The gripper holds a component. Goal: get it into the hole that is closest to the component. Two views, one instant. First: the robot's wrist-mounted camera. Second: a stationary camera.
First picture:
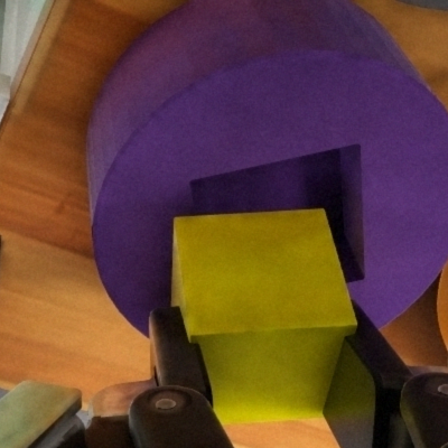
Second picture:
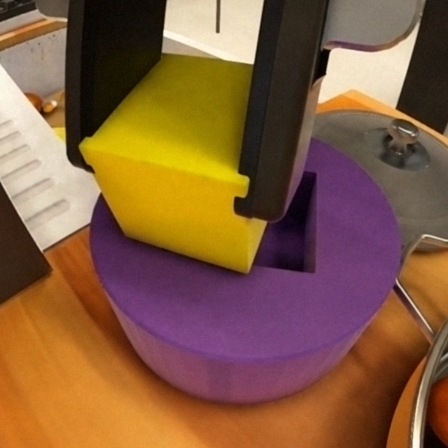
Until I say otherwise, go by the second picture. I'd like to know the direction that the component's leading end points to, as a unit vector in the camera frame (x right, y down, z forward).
[0.01, 0.55, 0.84]
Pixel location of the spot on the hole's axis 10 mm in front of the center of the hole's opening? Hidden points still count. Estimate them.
[251, 174]
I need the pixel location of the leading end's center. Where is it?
[208, 200]
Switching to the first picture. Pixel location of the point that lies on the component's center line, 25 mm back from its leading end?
[262, 364]
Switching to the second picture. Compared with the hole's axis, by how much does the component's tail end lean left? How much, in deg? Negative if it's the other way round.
4
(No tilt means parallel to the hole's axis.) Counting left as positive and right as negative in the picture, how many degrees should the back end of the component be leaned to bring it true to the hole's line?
-4°
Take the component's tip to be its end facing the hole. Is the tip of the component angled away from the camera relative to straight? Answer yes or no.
yes
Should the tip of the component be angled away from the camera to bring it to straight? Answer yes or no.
no
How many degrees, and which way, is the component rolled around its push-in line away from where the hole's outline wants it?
10° clockwise.
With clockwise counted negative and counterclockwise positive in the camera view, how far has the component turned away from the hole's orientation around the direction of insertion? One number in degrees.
-10°
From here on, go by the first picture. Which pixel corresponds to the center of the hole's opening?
[281, 232]
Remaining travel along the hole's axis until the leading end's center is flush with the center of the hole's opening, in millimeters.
3.4 mm
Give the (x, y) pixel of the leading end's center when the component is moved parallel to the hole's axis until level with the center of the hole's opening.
[239, 254]
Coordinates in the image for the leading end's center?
[242, 264]
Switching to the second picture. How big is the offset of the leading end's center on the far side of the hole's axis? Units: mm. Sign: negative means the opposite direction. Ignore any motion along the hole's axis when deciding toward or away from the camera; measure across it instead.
-1.9
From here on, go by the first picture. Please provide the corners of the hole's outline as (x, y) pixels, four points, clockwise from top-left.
[188, 180], [360, 143], [364, 279], [213, 310]
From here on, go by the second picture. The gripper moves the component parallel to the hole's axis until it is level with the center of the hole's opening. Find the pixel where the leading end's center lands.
[208, 210]
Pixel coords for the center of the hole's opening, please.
[248, 206]
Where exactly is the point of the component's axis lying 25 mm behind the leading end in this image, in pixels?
[194, 117]
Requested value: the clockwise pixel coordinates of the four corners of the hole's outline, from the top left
[198, 156], [316, 172], [315, 274], [161, 250]
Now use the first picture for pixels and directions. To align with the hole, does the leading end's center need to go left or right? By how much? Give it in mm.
right, 9.4 mm
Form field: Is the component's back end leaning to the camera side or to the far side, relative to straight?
The back end leans 10° to the far side.
